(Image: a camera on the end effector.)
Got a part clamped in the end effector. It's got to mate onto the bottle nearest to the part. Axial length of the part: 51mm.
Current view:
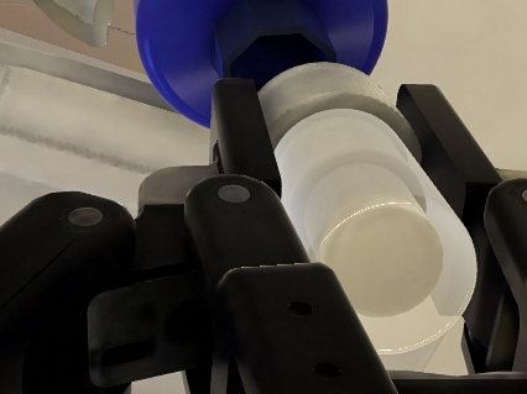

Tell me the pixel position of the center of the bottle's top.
(280, 78)

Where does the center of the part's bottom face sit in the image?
(319, 139)

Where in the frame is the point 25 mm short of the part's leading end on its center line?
(348, 196)

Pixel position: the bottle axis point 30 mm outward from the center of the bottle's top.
(311, 173)

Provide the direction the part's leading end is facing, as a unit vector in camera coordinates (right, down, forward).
[-0.06, -0.24, 0.97]

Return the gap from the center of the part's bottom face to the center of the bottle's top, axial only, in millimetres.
13

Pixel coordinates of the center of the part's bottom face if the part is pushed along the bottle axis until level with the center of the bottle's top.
(305, 101)

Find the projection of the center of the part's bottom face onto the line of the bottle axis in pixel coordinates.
(292, 115)

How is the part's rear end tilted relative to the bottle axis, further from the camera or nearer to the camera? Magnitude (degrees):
13 degrees nearer

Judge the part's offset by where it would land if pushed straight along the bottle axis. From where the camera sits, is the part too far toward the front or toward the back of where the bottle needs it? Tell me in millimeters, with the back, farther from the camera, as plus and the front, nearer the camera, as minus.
+6 mm
